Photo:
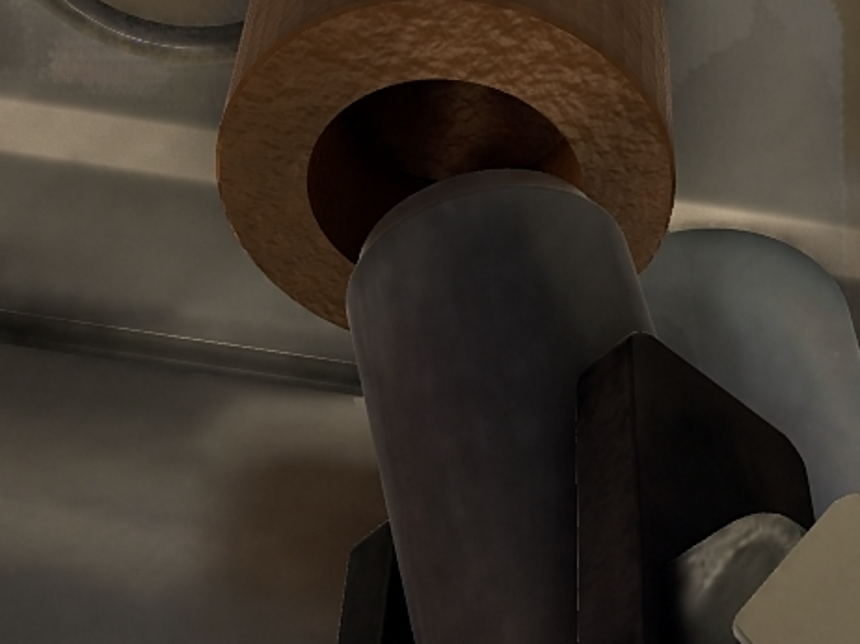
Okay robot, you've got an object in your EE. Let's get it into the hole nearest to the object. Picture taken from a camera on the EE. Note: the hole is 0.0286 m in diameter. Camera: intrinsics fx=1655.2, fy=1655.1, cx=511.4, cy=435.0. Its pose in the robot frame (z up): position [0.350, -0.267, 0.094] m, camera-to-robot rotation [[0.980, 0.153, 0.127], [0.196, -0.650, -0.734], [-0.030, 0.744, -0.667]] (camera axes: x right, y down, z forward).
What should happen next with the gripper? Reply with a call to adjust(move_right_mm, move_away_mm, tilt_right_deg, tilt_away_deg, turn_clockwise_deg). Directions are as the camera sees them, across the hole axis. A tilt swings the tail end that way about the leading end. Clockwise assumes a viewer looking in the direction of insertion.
adjust(-3.8, 2.1, -15, -9, 0)

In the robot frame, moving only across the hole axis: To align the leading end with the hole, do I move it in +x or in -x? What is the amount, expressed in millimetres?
3.5 mm -x

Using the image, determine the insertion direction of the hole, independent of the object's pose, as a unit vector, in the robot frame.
[0.00, 0.00, -1.00]

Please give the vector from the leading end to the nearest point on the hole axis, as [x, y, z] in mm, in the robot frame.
[-3.5, -2.5, 0.0]

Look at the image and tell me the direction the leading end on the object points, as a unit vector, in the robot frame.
[-0.27, 0.13, -0.95]

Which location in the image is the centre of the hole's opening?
(445, 193)

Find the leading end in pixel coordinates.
(479, 250)

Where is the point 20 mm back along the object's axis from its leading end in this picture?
(523, 419)

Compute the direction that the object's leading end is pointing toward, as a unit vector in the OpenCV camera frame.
[-0.21, -0.83, 0.51]

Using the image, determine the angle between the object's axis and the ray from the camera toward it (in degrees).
53

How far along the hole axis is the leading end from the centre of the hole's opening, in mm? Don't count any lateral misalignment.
10.6 mm

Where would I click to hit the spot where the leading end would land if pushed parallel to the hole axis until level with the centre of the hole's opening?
(483, 180)

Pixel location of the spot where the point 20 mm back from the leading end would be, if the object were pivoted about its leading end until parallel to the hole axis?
(469, 399)

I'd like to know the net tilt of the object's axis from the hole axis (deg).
17
